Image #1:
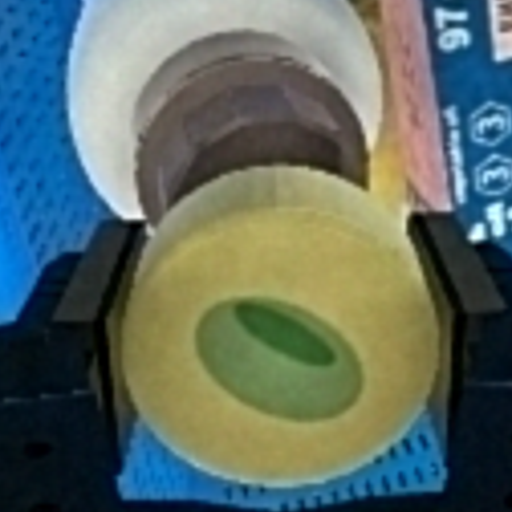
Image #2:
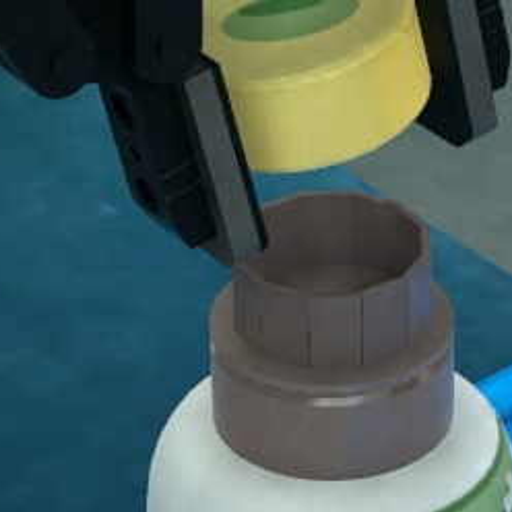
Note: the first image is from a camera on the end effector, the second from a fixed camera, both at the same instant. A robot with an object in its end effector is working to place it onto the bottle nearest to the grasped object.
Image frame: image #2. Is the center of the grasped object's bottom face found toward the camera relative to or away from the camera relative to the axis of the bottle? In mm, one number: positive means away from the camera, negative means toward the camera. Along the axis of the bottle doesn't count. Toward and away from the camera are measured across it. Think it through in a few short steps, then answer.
Image #2: leading end at [312, 108], bottle at [331, 242]
Image #1: leading end at [278, 298], bottle at [269, 210]
Let g be the gap along the axis, d the offset away from image #2's camera, and s the offset to the right in image #2
s ≈ -2.7 mm
In image #2 it looks 22.0 mm out along the axis: 0.85 g + 0.53 d = 22.0
In image #1 it looks 11.9 mm out along the axis: 0.46 g - 0.57 d + 0.68 s = 11.9
Solving: g = 27.2 mm, d = -2.1 mm
Answer: -2.1
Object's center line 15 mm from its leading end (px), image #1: [280, 349]
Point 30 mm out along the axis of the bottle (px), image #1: [306, 304]
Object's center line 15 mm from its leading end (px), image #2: [293, 30]
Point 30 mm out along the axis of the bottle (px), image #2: [329, 87]
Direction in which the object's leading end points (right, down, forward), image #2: [0.19, 0.81, 0.55]
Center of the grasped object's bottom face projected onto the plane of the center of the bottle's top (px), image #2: [315, 249]
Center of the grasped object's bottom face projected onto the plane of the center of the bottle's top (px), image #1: [249, 214]
